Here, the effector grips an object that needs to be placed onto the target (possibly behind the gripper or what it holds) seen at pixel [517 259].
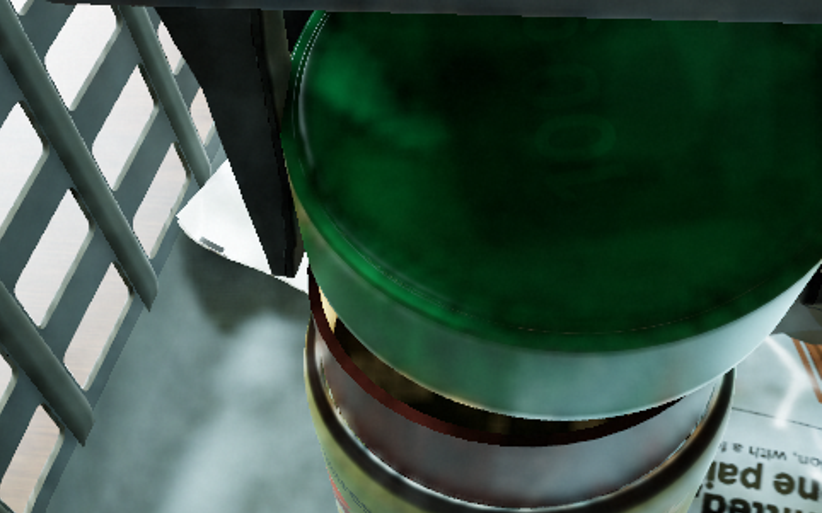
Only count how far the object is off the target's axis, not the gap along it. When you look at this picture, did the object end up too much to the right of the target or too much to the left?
right

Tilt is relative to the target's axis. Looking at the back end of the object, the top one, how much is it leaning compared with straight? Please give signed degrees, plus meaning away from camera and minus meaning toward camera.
-7°

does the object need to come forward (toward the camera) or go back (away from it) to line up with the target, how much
forward, 4.7 mm

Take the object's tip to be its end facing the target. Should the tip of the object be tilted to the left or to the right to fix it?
The tip should be tilted to the right.
